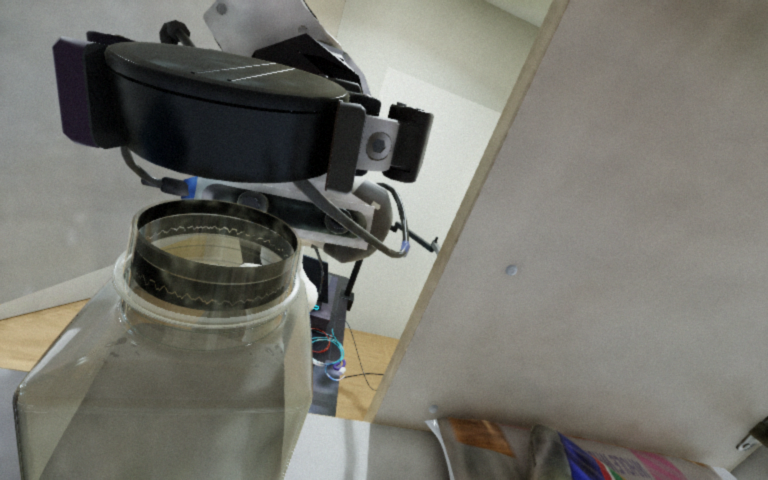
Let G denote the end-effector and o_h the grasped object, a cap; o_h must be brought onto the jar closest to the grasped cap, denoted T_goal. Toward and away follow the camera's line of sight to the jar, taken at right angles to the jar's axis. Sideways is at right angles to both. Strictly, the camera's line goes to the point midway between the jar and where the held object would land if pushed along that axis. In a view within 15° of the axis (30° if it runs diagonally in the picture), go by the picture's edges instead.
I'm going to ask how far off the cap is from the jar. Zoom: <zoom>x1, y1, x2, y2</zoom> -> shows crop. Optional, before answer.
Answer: <zoom>90, 0, 450, 360</zoom>
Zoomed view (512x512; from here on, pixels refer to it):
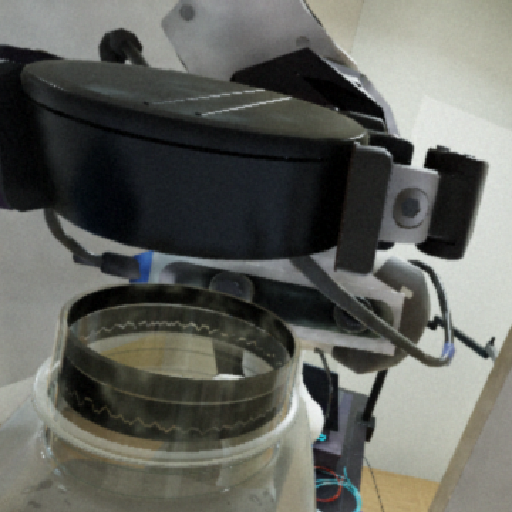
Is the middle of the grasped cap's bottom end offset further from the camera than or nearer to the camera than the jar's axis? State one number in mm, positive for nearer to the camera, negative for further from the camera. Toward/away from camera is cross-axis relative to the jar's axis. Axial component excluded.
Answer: +2.8
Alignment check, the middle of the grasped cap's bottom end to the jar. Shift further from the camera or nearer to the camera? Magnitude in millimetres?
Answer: 2.8 mm further
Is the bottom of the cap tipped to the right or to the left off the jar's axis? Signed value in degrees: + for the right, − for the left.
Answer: +9
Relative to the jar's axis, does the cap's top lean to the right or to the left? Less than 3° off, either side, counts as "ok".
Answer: left
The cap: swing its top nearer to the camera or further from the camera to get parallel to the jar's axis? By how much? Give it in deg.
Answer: 7° further
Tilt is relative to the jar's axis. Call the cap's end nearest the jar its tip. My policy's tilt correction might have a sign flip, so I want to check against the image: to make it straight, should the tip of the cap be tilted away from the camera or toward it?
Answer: The tip should be tilted toward the camera.
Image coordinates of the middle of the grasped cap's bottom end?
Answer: [218, 203]
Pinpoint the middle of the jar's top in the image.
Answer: [193, 325]
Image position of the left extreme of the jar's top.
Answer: [61, 304]
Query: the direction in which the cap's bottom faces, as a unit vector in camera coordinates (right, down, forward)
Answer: [-0.22, 0.83, 0.51]
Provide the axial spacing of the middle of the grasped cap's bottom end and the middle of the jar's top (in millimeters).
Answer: 29.0
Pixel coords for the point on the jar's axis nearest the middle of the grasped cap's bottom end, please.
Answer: [216, 199]
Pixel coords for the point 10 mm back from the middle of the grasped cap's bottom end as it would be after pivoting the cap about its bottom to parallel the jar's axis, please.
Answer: [228, 152]
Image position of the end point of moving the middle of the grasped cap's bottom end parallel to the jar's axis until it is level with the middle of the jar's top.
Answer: [195, 331]
